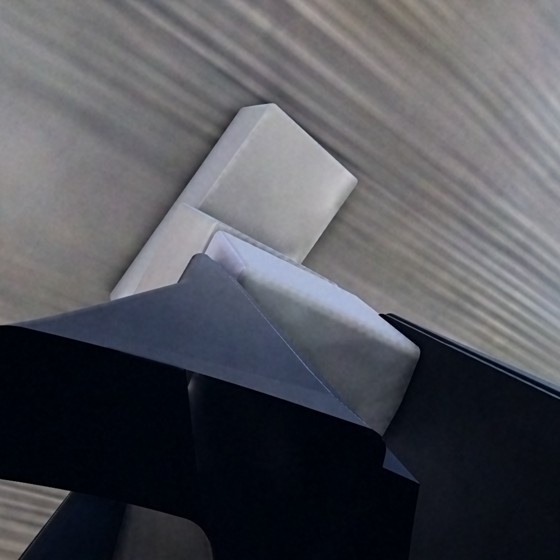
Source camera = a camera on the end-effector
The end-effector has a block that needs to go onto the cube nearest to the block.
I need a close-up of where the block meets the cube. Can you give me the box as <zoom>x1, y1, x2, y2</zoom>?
<zoom>110, 190, 440, 520</zoom>
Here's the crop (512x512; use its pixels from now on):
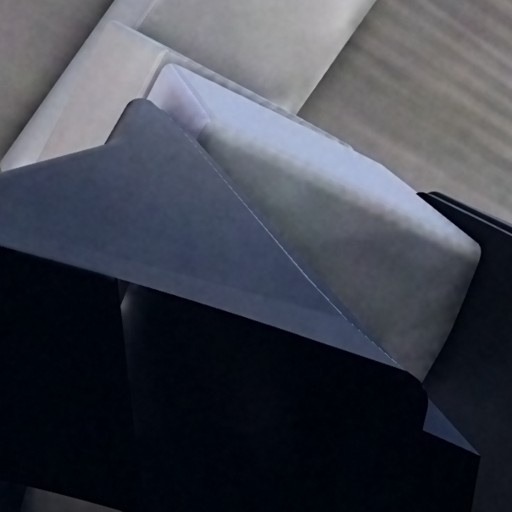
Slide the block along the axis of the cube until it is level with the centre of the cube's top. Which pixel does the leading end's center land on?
(211, 215)
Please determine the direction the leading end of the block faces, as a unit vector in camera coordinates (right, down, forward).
[-0.21, -0.24, 0.95]
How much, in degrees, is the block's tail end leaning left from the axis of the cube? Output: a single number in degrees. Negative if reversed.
9.8
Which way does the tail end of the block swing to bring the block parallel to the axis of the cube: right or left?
right
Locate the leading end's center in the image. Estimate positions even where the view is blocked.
(221, 227)
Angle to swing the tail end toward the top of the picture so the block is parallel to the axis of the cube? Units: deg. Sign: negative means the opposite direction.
-1.7
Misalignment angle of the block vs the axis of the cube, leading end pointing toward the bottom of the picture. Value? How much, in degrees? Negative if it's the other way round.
1.7
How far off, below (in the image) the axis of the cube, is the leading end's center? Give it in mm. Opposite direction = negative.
0.4
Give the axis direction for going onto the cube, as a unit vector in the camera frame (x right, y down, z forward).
[-0.38, -0.25, 0.89]
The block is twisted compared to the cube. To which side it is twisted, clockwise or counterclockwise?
Counterclockwise
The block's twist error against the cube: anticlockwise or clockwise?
The twist error is anticlockwise.
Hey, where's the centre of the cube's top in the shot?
(213, 212)
